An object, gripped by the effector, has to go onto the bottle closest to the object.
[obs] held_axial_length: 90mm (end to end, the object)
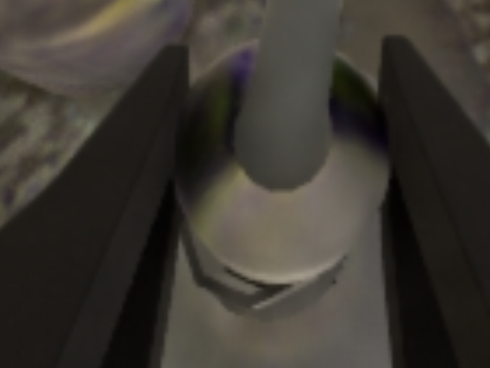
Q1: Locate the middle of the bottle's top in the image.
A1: (248, 218)
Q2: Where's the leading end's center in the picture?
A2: (281, 171)
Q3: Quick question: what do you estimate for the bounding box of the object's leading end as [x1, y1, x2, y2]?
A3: [185, 72, 376, 283]
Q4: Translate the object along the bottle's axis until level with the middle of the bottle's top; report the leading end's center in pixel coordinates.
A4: (286, 174)
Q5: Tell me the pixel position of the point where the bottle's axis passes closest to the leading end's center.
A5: (242, 216)
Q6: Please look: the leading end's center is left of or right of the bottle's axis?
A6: Right
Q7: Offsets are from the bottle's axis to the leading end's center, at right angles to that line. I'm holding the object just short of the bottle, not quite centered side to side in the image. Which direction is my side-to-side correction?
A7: Leftward.
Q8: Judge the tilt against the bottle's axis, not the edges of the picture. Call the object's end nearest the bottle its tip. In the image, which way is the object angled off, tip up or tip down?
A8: Tip down
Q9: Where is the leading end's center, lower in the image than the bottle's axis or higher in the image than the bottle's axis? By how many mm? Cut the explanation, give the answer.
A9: 5.2 mm higher
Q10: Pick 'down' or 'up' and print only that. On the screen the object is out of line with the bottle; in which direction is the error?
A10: up
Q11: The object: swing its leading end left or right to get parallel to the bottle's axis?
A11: Right
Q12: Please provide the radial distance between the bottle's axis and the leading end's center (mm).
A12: 7.2
